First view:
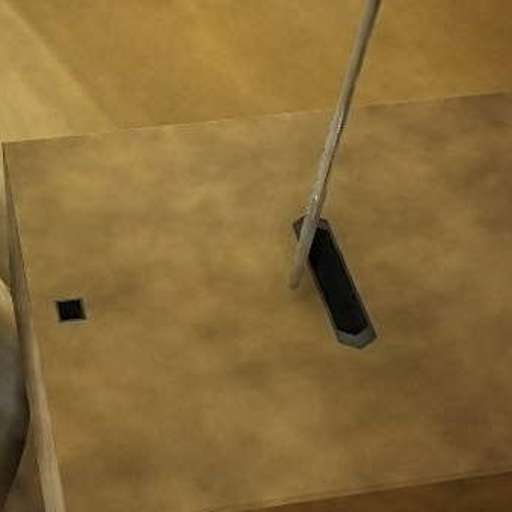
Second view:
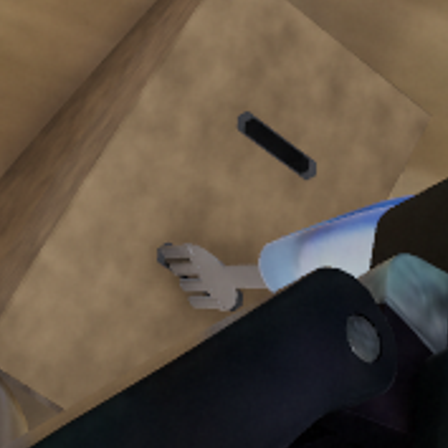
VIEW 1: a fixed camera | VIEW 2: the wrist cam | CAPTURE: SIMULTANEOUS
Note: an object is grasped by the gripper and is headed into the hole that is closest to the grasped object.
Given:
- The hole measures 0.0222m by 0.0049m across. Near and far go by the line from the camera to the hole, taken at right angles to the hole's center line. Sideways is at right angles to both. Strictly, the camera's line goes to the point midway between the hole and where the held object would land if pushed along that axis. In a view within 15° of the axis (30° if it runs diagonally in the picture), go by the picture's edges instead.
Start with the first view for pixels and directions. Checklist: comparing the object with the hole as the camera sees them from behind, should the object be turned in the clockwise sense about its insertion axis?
No

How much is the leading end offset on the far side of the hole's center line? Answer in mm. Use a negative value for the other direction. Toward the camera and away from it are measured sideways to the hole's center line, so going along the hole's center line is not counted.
3.2

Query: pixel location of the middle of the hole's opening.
(332, 278)

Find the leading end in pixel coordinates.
(301, 248)

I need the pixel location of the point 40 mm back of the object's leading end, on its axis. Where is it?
(364, 39)

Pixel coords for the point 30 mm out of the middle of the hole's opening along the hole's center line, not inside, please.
(380, 132)

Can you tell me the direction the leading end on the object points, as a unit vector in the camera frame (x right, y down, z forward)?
[-0.03, 0.62, 0.79]

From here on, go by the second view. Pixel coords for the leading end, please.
(178, 277)

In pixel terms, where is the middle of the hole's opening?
(200, 277)

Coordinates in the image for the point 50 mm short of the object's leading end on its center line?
(263, 275)

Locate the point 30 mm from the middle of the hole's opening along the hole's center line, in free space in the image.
(248, 277)

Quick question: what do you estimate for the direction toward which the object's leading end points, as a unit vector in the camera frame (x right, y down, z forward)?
[-0.54, 0.15, 0.83]

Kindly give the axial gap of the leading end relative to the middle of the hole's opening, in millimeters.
1.2 mm

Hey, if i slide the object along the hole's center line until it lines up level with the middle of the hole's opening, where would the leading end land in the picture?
(176, 277)

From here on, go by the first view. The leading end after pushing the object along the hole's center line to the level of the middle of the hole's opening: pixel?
(300, 253)
